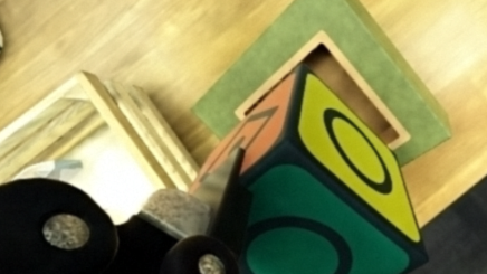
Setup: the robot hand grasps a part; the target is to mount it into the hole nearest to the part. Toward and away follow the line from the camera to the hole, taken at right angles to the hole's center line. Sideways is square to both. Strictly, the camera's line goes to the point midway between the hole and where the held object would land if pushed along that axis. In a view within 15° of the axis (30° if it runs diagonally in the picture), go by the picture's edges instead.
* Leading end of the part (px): (304, 152)
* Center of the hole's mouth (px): (318, 124)
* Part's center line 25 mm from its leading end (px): (300, 191)
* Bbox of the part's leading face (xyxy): [210, 60, 397, 222]
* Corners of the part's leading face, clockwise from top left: (210, 150), (302, 60), (397, 154), (306, 222)
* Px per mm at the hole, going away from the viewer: 1.8
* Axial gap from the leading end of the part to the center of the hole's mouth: 31.9 mm
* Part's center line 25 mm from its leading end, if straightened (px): (283, 187)
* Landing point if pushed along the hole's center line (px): (323, 121)
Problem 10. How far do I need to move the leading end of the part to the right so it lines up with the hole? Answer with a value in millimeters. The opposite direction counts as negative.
-1.0
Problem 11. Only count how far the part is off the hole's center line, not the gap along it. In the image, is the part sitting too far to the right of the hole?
Yes
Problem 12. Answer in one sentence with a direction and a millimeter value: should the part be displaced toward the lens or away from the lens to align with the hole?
It should be displaced 2.9 mm away from the lens.
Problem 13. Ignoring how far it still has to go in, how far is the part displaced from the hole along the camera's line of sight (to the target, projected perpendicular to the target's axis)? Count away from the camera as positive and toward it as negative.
-2.9 mm
